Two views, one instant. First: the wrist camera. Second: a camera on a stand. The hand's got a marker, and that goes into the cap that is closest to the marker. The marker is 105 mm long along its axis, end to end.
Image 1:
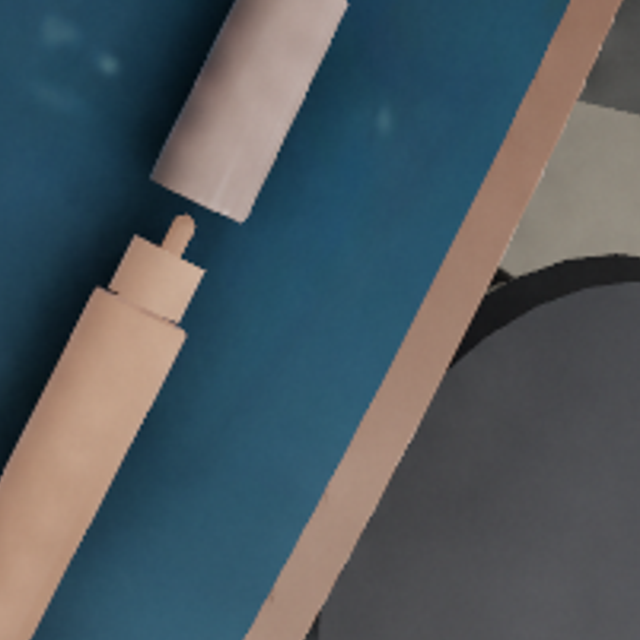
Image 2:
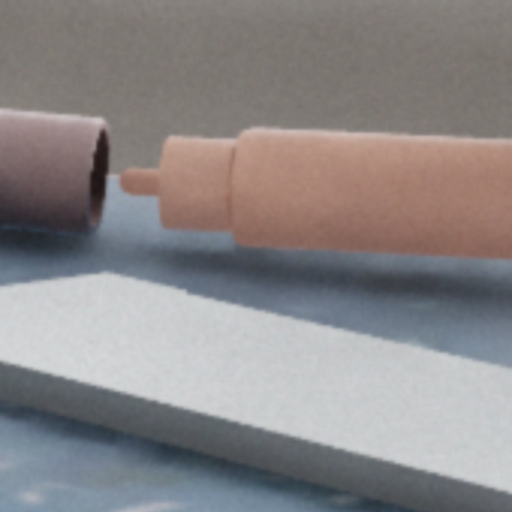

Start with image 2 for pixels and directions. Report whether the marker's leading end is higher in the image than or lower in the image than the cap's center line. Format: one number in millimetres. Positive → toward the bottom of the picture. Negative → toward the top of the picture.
0.1
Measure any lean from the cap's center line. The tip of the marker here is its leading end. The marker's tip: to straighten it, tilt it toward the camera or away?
Toward, by 4°.
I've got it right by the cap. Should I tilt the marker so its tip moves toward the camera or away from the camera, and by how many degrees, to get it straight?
Tip toward the camera, 4°
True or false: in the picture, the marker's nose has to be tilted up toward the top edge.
True
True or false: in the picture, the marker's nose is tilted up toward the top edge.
False
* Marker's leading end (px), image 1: (188, 216)
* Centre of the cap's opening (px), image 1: (196, 200)
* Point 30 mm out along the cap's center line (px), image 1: (87, 429)
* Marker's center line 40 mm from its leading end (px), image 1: (35, 518)
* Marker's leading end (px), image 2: (119, 180)
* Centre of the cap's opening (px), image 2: (98, 177)
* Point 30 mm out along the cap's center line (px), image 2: (407, 207)
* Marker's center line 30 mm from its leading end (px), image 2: (427, 195)
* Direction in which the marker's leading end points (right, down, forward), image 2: [-0.97, -0.07, 0.25]
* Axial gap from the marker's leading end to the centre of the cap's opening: 2.0 mm
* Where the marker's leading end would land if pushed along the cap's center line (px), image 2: (98, 178)
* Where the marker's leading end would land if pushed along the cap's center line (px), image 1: (196, 200)
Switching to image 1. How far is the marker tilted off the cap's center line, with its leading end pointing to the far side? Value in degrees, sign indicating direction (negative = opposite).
4
